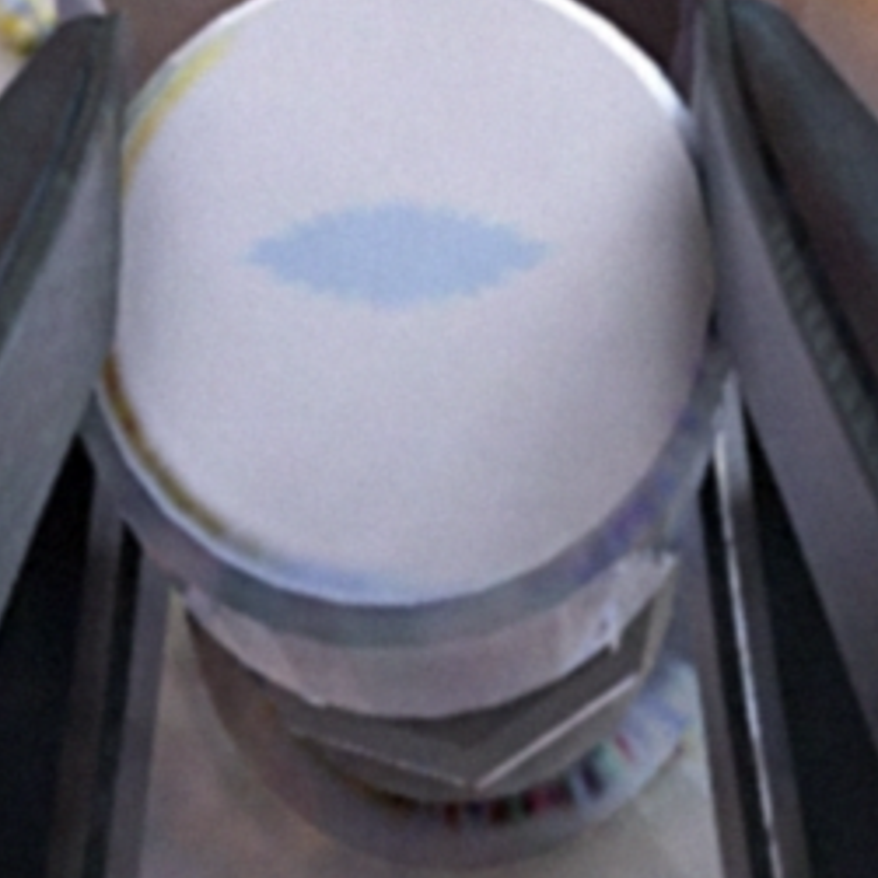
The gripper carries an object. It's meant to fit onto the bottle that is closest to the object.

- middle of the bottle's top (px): (444, 498)
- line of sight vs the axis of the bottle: 8.0 deg
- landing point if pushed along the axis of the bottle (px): (425, 398)
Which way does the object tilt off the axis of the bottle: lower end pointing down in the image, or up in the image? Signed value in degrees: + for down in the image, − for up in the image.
5.1
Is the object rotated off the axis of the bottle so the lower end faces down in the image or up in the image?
down
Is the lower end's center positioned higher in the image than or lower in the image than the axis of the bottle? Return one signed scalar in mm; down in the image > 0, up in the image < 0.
-5
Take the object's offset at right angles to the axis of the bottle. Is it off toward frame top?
Yes
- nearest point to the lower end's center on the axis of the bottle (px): (440, 480)
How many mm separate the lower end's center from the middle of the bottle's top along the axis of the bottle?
Unclear when looking along the axis: probably 3 to 15 mm. A look from the side would settle it.
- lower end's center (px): (420, 376)
